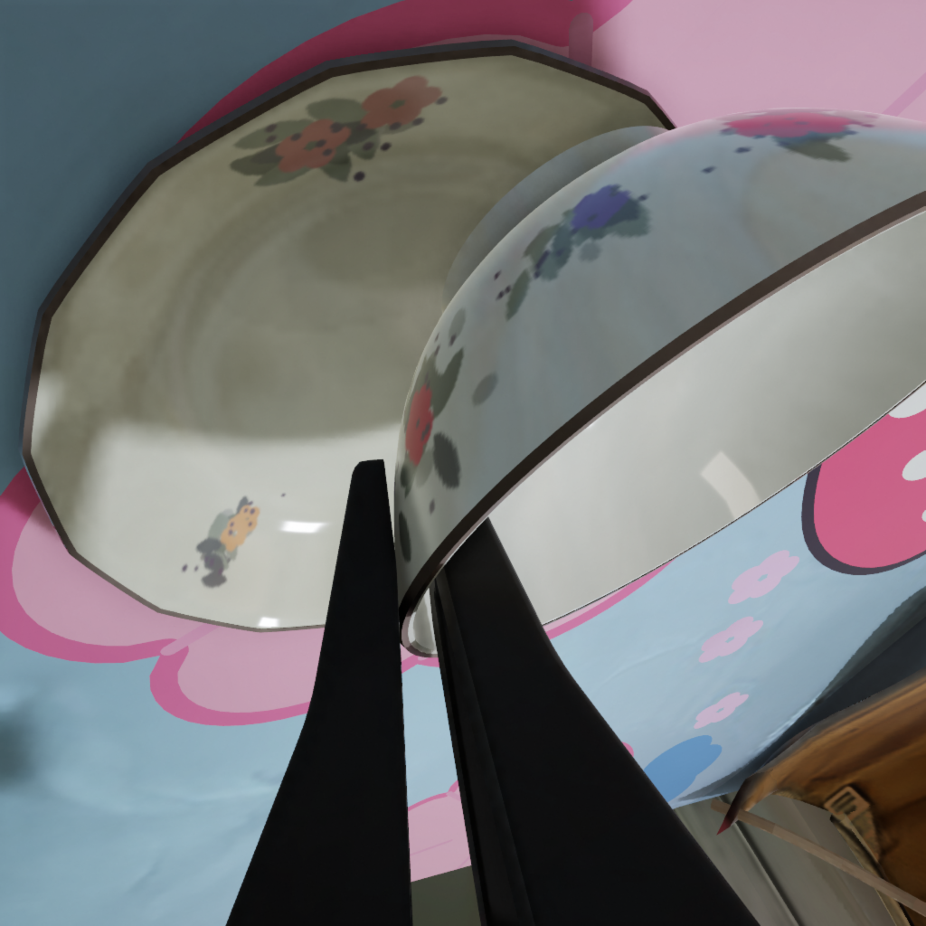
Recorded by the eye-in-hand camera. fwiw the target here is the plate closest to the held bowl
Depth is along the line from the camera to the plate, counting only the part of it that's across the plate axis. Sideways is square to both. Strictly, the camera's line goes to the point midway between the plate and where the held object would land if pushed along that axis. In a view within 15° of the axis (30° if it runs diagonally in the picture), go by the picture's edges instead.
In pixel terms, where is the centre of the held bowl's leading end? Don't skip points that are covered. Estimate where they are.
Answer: (568, 248)
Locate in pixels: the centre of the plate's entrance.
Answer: (418, 414)
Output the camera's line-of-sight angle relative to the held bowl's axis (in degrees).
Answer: 61 deg
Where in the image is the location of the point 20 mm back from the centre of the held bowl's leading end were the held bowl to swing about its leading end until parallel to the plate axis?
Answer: (643, 335)
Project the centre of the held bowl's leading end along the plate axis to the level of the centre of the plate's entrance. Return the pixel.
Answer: (547, 224)
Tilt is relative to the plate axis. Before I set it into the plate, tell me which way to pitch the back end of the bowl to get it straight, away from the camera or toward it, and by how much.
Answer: Toward the camera by 17°
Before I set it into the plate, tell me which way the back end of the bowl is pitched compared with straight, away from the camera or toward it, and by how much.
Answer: Away from the camera by 17°
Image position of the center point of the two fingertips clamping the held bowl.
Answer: (401, 471)
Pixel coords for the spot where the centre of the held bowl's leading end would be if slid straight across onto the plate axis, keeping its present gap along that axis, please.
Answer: (432, 440)
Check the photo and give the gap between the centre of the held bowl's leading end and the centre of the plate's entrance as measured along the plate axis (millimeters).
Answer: 6.3 mm
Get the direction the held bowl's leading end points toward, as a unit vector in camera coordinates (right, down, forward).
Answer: [-0.49, -0.80, 0.36]
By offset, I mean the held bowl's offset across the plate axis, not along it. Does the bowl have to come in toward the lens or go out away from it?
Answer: out
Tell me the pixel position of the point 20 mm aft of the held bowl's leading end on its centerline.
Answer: (649, 357)
